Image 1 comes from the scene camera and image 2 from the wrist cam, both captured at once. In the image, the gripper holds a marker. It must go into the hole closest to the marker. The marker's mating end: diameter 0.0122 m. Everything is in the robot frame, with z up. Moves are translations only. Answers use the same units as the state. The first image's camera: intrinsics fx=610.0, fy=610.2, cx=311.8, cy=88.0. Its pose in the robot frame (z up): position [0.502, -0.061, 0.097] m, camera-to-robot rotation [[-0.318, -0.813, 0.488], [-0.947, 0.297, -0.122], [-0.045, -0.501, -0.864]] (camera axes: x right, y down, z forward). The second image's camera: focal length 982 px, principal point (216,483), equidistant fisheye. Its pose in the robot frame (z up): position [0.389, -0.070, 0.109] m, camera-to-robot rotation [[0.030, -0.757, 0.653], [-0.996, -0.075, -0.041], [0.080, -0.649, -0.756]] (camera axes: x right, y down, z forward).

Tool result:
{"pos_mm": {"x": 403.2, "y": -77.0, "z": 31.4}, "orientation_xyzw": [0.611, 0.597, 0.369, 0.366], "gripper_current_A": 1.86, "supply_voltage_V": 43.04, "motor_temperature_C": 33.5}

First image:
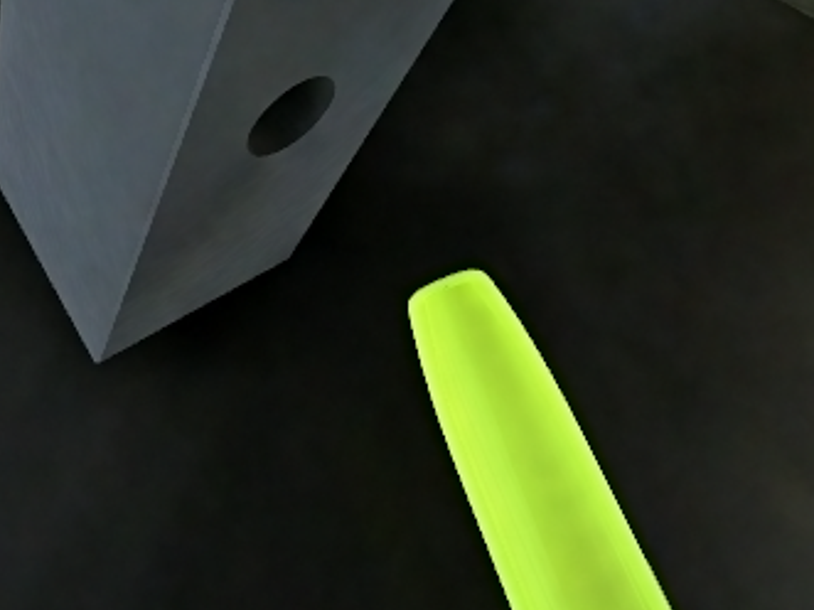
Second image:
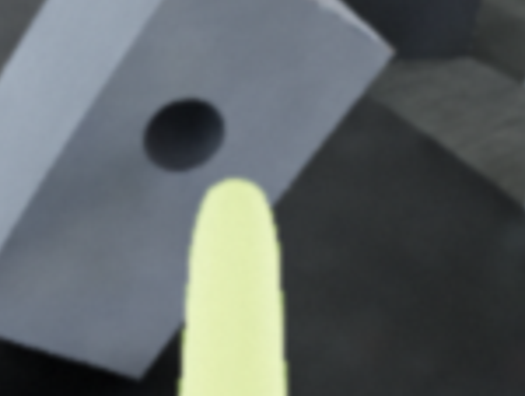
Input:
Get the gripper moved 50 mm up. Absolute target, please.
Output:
{"x": 403.2, "y": -77.0, "z": 81.4}
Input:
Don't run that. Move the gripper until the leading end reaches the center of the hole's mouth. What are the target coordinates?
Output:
{"x": 430.0, "y": -68.2, "z": 27.1}
